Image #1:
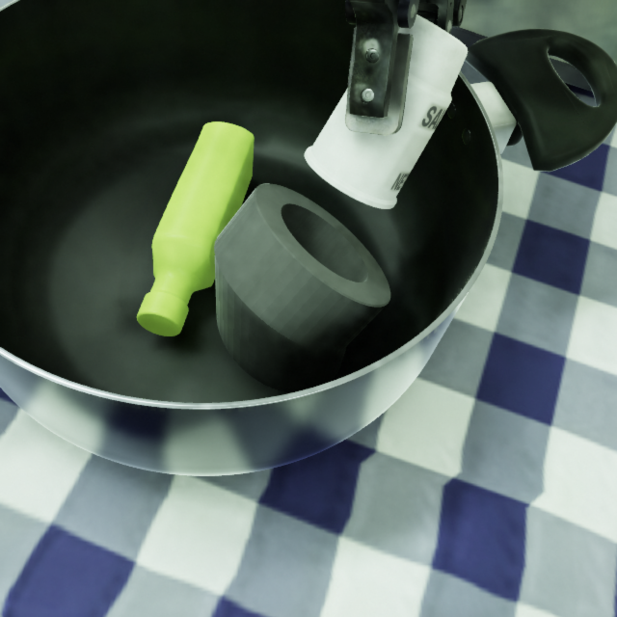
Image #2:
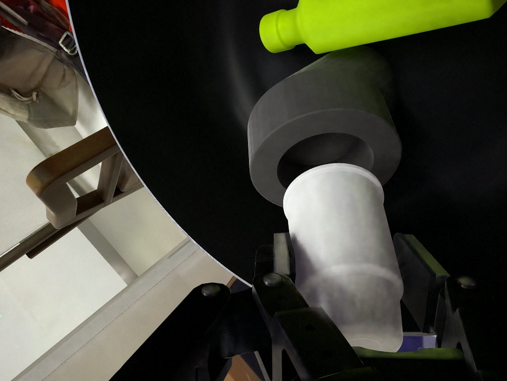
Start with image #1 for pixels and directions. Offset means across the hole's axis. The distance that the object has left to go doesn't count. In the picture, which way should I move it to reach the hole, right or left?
right
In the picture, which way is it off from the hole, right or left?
left
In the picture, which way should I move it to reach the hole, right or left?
right
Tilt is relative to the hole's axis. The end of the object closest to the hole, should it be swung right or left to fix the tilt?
It should be swung left.
